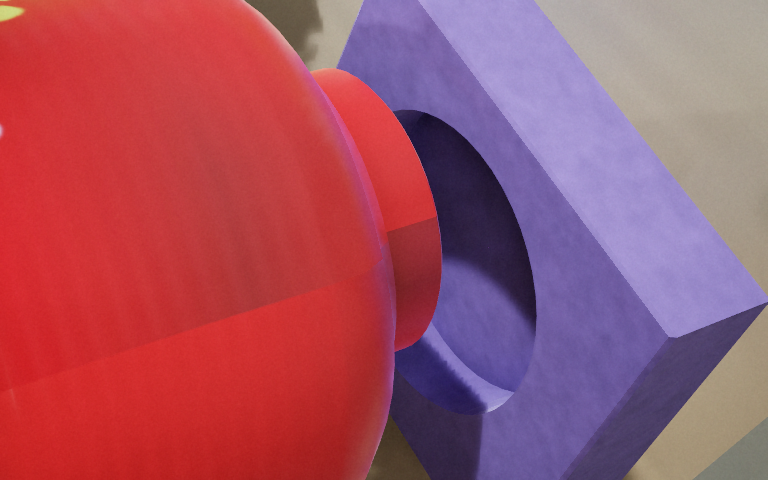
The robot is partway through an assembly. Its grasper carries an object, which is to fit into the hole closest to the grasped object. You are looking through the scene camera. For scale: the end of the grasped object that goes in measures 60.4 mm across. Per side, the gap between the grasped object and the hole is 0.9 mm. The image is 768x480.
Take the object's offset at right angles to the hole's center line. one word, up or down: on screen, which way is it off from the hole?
up
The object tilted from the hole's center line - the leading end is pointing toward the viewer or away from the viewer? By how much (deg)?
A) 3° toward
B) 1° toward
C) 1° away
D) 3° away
A
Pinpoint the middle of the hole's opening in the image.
(431, 265)
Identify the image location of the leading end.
(360, 210)
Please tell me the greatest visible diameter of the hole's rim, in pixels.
315 px
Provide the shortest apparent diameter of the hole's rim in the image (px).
176 px
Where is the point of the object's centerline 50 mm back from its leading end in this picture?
(123, 282)
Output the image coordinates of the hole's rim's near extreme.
(524, 240)
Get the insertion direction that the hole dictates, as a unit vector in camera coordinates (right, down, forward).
[0.81, -0.25, 0.53]
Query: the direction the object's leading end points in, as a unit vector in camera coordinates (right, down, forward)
[0.83, -0.26, 0.49]
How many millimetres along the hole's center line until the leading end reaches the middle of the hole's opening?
12 mm
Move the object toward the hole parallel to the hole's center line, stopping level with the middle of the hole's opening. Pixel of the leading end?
(411, 195)
